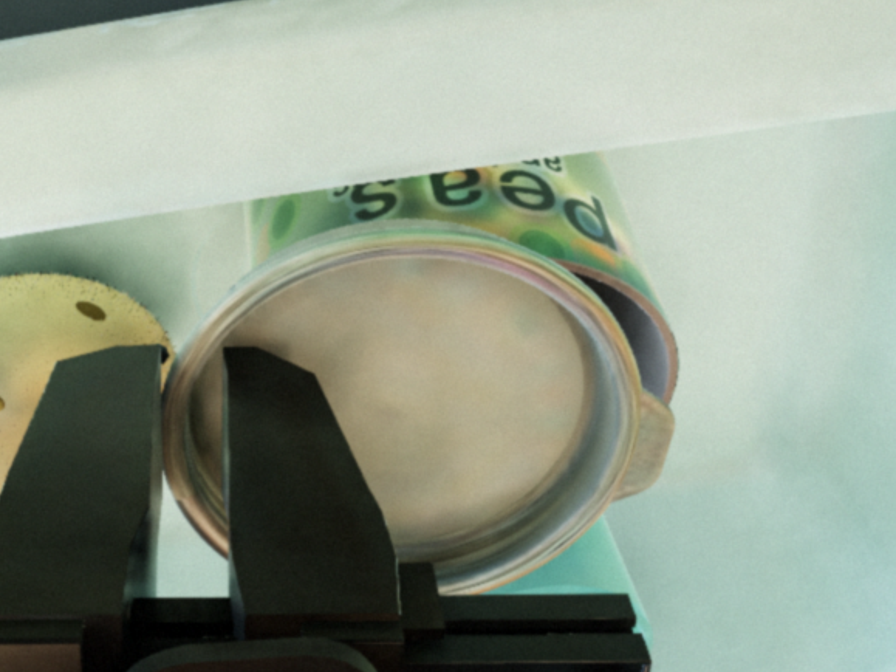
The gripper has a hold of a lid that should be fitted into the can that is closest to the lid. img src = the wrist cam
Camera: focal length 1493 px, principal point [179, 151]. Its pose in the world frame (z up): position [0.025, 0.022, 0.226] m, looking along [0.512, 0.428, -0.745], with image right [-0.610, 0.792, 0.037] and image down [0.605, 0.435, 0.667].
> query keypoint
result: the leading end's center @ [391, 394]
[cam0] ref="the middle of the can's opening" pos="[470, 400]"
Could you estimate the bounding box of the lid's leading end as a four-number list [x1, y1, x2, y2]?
[182, 217, 601, 547]
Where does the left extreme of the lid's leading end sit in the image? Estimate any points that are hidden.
[187, 433]
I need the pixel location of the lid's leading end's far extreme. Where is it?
[425, 544]
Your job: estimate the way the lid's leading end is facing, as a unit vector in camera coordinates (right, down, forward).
[0.00, -0.50, 0.87]
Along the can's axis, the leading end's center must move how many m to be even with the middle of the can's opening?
0.0109 m
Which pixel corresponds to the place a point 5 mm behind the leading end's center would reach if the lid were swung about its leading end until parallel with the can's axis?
[396, 423]
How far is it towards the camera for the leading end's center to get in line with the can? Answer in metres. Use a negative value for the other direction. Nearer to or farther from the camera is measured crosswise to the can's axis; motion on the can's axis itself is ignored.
-0.0188
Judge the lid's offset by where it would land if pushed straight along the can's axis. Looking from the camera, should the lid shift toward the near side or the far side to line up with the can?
Far side
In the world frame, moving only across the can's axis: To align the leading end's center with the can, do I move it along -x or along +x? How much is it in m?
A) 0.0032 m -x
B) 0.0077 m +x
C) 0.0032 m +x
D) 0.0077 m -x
C
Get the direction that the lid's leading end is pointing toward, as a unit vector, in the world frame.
[0.14, 0.15, -0.98]
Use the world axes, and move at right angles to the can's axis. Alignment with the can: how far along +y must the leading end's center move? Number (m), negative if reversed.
0.0216
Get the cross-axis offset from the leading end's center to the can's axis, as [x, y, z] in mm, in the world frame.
[3.2, 21.6, 0.0]
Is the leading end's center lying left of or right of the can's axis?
Left
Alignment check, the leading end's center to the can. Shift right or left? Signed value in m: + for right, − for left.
0.0110
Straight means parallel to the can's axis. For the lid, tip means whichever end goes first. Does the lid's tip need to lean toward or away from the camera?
It needs to lean toward the camera.
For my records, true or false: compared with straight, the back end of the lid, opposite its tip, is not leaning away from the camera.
True
